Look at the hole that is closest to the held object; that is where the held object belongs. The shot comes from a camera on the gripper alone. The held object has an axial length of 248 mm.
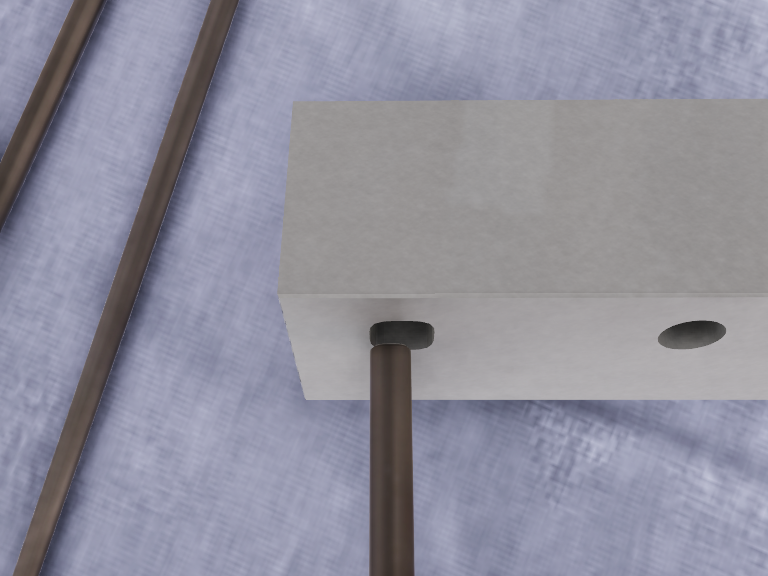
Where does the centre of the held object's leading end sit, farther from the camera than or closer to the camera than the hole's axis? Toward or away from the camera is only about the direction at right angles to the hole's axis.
Farther
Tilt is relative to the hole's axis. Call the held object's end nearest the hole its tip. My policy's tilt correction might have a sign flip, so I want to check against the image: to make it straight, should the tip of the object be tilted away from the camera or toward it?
The tip should be tilted away from the camera.
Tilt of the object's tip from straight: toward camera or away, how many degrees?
Toward, 4°
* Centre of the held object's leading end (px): (390, 349)
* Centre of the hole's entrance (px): (401, 335)
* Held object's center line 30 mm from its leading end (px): (391, 553)
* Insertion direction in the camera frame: [0.00, -0.87, 0.50]
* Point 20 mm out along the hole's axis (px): (402, 463)
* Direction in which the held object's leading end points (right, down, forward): [0.00, -0.90, 0.43]
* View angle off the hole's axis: 64 degrees
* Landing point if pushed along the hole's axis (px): (390, 341)
